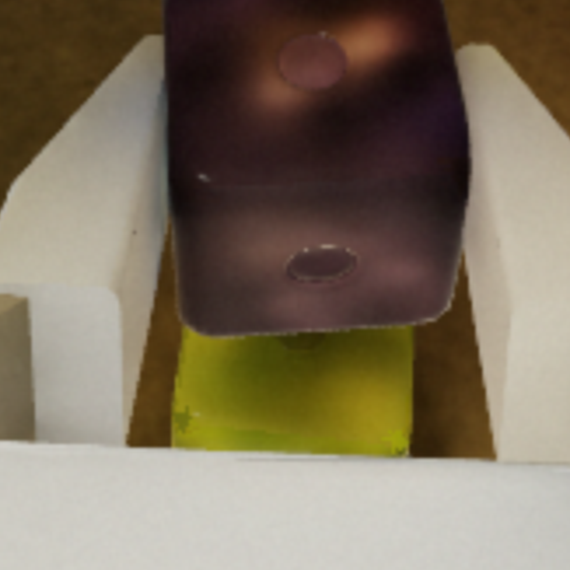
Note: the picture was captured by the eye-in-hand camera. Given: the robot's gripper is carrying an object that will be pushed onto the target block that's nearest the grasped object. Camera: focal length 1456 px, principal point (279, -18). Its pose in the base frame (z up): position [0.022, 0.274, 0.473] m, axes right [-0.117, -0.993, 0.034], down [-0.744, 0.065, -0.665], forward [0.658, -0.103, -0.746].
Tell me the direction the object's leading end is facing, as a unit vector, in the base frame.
[-0.01, -0.02, -1.00]
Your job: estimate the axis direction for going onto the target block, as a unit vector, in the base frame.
[0.00, 0.00, -1.00]
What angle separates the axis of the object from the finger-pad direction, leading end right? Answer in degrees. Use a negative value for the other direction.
-1
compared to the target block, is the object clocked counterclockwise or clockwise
counterclockwise
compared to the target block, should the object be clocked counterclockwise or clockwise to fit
clockwise
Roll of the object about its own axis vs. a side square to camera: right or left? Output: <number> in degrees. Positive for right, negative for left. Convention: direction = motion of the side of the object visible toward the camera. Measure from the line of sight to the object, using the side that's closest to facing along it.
+8
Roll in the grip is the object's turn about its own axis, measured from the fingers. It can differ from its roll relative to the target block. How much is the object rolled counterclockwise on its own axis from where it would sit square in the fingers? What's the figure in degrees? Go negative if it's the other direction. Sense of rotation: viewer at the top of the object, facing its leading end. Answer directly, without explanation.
+7
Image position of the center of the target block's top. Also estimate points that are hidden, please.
(297, 324)
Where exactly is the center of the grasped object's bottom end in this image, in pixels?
(304, 223)
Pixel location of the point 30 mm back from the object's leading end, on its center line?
(311, 89)
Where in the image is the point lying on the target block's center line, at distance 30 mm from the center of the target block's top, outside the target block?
(307, 217)
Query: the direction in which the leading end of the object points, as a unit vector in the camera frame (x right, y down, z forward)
[-0.01, 0.67, 0.74]
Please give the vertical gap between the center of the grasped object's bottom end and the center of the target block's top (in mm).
28.0 mm
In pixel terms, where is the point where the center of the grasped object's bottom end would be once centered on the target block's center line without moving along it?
(306, 225)
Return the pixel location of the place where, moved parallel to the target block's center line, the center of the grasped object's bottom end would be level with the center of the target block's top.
(295, 323)
